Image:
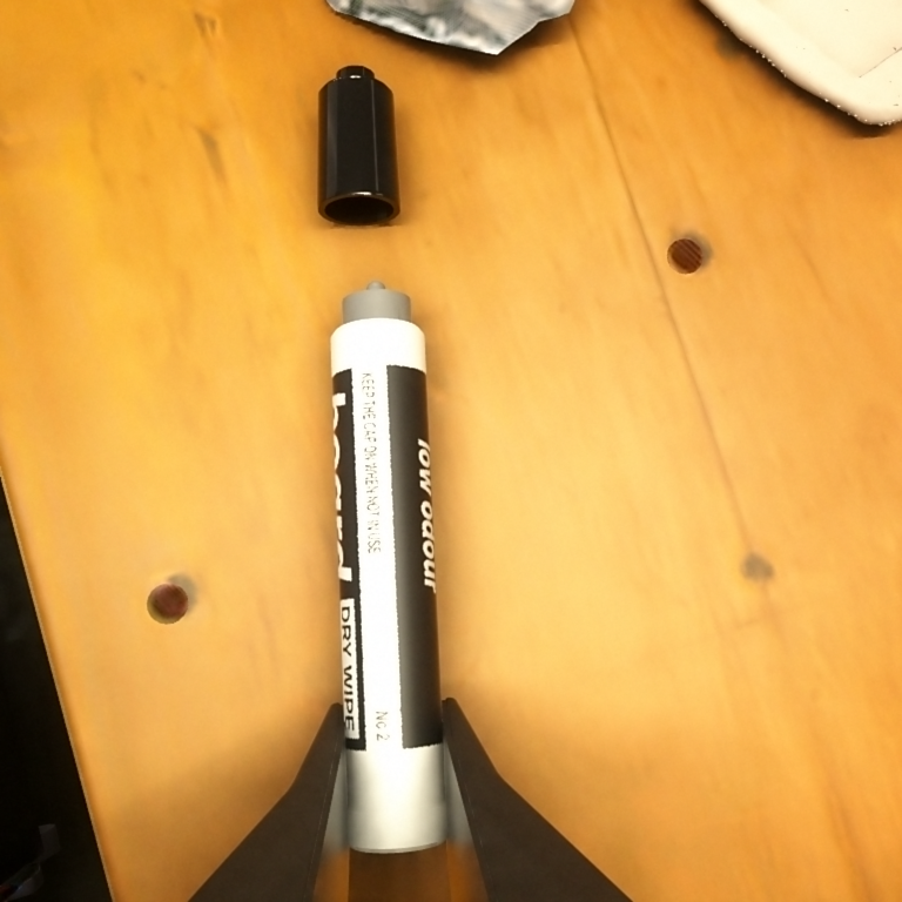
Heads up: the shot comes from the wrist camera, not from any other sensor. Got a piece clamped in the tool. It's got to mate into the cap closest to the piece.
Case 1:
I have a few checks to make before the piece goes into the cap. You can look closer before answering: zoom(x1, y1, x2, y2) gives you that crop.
zoom(140, 30, 600, 490)
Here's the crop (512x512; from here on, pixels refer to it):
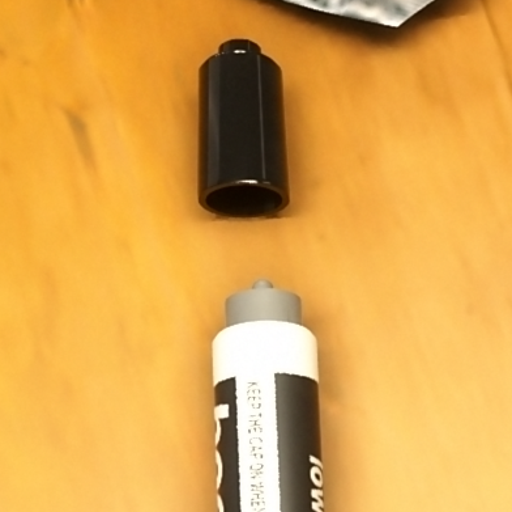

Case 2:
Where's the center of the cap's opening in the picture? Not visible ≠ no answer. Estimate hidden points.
(244, 200)

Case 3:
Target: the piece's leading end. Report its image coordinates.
(262, 279)

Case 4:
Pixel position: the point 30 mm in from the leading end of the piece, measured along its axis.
(269, 447)

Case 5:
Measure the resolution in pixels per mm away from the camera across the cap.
2.1

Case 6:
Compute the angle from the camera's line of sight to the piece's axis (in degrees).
68°

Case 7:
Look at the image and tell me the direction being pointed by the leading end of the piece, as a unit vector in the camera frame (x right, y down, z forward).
[-0.05, -0.98, 0.20]

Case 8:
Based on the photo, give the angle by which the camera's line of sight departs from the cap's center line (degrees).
68°

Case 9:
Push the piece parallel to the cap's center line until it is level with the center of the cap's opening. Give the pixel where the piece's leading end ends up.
(259, 184)

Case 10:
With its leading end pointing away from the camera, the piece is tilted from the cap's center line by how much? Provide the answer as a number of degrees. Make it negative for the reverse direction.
4

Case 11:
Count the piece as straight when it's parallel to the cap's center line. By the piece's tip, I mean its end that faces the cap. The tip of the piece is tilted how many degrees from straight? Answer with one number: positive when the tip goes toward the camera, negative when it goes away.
-4°

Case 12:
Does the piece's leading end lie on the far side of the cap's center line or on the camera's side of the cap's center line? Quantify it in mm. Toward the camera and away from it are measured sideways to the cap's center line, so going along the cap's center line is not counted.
Camera's side, 7.4 mm

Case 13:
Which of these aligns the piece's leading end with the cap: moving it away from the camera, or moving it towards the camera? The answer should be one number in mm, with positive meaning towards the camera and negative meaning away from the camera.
-7.4

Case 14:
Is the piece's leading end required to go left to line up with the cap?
Yes

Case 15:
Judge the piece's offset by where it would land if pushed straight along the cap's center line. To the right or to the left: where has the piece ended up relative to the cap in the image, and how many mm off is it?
To the right, 2.8 mm
